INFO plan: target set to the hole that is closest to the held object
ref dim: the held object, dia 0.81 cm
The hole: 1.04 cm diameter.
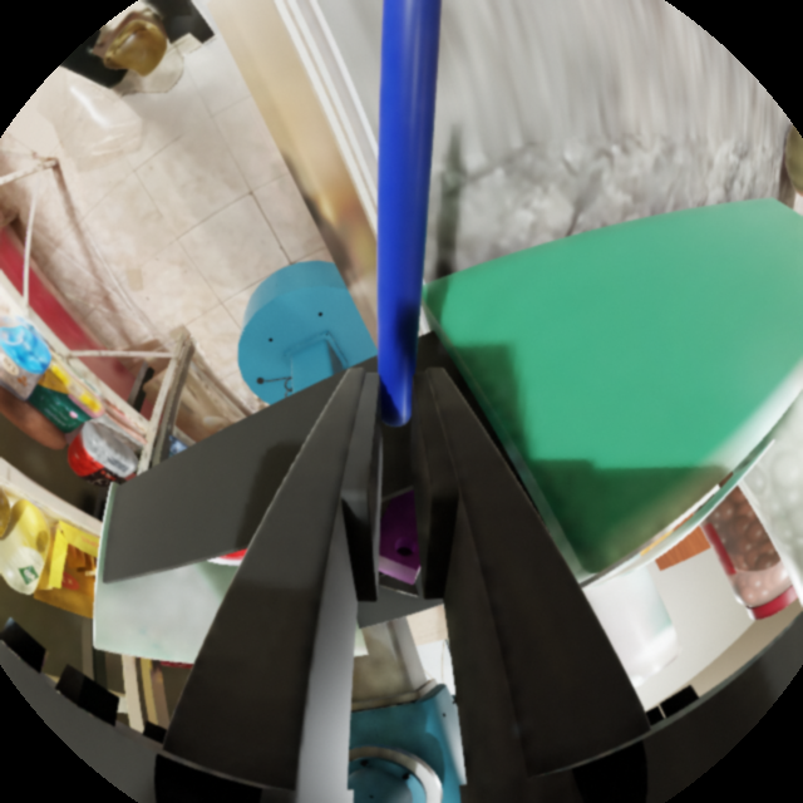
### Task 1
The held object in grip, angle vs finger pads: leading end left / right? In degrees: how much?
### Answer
1 degree left
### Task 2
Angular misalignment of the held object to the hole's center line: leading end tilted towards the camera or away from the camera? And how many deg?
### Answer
0 degrees
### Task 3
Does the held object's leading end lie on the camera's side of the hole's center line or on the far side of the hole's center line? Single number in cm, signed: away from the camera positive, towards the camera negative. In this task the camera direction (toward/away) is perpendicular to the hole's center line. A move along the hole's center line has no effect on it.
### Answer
-0.30
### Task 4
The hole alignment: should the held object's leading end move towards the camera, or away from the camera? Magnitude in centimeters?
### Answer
0.30 cm away
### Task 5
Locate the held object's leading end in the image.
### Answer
x=395, y=418
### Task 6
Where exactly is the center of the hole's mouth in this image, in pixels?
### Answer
x=405, y=546
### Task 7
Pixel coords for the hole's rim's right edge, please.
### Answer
x=415, y=547
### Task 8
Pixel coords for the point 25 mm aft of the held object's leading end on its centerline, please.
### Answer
x=398, y=334
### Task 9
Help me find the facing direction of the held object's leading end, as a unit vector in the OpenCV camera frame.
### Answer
[-0.04, 0.70, 0.72]
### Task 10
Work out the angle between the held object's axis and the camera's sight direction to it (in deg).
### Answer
41
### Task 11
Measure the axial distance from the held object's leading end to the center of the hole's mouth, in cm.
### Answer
10.28
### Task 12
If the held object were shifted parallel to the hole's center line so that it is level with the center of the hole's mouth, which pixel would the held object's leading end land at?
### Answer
x=390, y=550
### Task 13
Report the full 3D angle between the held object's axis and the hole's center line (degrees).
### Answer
0
